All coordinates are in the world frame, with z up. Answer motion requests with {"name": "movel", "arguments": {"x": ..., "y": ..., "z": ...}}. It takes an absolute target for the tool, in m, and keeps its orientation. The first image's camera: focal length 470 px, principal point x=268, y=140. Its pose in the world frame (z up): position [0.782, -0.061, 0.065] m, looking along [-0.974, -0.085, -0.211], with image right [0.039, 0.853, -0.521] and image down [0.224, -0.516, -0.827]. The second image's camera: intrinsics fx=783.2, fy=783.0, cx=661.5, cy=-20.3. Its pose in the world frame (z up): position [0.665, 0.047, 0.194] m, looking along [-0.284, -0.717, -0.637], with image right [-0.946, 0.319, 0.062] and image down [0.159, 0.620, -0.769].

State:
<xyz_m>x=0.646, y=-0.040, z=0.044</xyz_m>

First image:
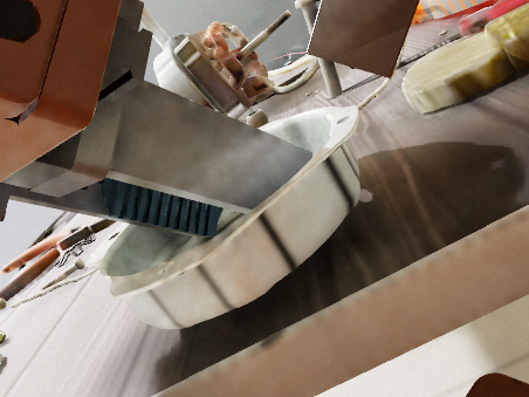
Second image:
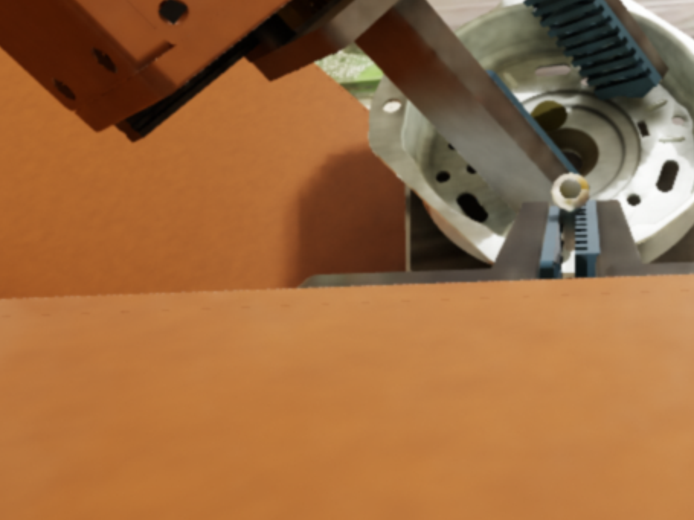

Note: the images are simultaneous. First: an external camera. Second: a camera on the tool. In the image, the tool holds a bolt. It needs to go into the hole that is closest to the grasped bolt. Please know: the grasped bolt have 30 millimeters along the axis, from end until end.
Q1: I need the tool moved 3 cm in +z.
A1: {"name": "movel", "arguments": {"x": 0.646, "y": -0.040, "z": 0.074}}

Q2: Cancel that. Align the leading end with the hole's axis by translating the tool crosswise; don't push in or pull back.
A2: {"name": "movel", "arguments": {"x": 0.648, "y": -0.042, "z": 0.044}}
